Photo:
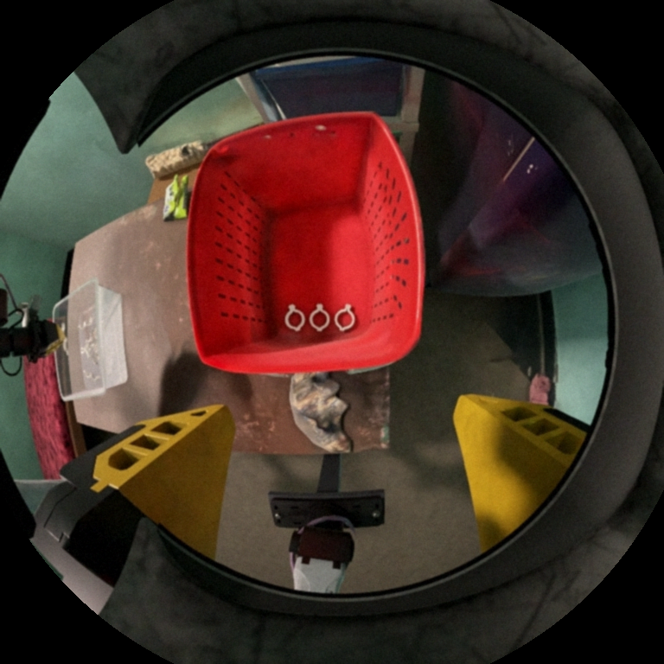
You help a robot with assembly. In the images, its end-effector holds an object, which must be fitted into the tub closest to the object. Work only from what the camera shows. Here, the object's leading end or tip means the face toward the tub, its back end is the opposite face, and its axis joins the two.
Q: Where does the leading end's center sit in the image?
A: [66, 339]
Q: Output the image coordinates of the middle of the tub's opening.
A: [73, 343]
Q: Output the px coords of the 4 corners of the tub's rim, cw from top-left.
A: [53, 308], [95, 278], [105, 390], [62, 398]
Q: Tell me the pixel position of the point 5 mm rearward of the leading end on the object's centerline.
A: [64, 340]
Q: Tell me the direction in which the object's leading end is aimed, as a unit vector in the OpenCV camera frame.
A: [0.10, -0.02, 0.99]
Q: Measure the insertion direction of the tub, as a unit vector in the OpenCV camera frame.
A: [0.05, 0.03, 1.00]
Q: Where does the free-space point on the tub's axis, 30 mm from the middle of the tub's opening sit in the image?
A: [62, 343]
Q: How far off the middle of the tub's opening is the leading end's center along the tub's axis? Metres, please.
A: Unclear at this size: probably 0.0000 to 0.0230 m. A closer look would help.
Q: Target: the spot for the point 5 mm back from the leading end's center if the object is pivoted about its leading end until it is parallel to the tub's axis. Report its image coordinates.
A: [64, 339]
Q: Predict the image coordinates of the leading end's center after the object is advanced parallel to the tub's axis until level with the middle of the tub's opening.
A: [66, 339]
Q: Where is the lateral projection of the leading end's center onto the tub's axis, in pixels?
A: [72, 343]
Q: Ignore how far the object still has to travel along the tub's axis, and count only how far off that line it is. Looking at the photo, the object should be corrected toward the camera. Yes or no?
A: Yes
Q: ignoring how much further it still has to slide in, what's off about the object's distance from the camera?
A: it's too far
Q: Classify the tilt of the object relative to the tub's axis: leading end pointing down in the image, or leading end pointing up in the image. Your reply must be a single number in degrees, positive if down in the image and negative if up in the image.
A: -2
